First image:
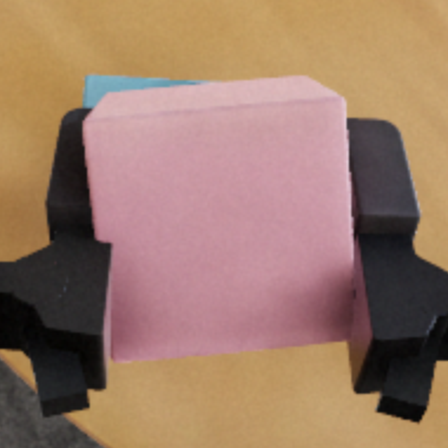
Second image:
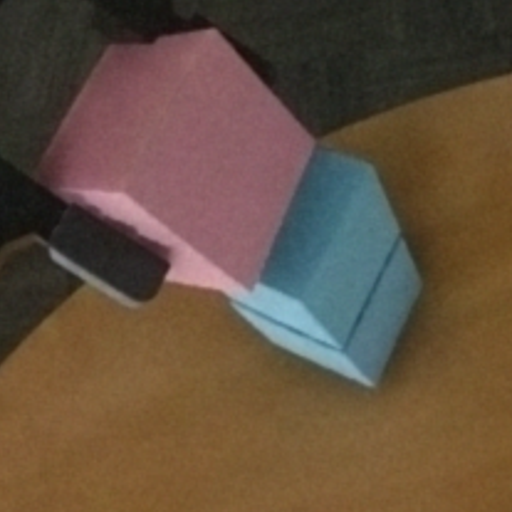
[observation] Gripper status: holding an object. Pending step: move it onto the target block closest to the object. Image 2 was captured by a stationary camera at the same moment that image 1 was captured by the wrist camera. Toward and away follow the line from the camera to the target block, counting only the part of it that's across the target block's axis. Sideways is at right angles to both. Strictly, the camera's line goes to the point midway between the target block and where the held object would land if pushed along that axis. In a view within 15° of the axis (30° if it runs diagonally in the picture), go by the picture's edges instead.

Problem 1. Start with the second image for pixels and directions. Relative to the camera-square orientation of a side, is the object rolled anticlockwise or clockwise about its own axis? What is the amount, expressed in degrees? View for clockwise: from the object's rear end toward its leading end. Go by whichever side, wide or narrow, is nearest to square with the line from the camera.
24° anticlockwise
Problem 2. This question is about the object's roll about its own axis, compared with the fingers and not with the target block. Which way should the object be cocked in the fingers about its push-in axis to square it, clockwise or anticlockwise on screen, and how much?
clockwise, 8°
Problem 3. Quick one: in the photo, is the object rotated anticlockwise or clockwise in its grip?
It's rotated anticlockwise in its grip.
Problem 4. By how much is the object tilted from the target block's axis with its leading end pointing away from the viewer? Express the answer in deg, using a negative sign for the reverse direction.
-18
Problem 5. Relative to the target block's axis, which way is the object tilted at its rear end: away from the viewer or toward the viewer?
Away
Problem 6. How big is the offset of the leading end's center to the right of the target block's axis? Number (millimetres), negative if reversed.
-7.4
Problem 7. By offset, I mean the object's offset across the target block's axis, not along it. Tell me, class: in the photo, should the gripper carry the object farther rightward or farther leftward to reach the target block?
It should carry it farther rightward.
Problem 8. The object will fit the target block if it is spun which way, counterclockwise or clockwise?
clockwise
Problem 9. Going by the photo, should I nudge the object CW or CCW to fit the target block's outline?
Nudge it 9° CW.
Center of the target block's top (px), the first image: [170, 170]
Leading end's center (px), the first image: [214, 182]
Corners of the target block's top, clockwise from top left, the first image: [83, 72], [269, 83], [261, 271], [68, 259]
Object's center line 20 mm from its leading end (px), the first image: [220, 214]
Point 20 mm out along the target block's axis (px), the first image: [169, 146]
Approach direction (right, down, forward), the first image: [-0.04, 0.16, 0.99]
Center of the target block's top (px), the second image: [269, 202]
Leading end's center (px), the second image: [226, 211]
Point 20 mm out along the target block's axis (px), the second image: [232, 148]
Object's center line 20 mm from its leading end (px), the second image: [153, 146]
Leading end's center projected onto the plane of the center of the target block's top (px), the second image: [240, 228]
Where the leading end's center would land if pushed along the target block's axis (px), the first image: [213, 189]
